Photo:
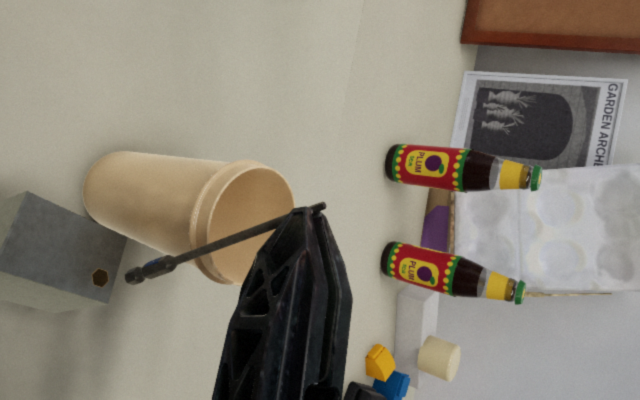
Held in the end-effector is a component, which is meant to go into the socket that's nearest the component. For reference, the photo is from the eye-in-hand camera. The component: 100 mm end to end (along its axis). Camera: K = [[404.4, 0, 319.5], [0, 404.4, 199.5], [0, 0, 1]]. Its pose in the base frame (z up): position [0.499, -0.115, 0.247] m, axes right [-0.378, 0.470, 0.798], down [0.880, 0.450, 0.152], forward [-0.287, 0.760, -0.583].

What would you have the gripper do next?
Tilt the component's back end 6 deg toward the bottom of the picture, pivoting on its leading end. Shift the component 2.6 mm toward the top of the picture and 4.0 mm to the near side. Then guide it straight in.
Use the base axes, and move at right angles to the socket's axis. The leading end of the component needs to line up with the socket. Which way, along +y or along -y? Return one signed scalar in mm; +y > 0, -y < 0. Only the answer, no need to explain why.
-4.8
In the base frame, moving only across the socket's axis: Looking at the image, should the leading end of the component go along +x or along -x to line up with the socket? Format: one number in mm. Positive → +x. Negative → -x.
-0.4
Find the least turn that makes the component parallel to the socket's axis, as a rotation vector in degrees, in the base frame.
[-4, 5, -2]
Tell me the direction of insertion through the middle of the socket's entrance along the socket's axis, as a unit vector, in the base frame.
[0.40, 0.00, -0.91]
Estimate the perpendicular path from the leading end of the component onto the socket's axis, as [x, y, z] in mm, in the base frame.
[-0.4, -4.8, -0.2]
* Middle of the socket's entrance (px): [100, 277]
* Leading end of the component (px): [130, 277]
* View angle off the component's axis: 38 deg
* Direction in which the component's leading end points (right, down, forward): [-0.84, 0.32, 0.43]
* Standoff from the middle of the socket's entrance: 13.6 mm
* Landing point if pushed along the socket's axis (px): [109, 282]
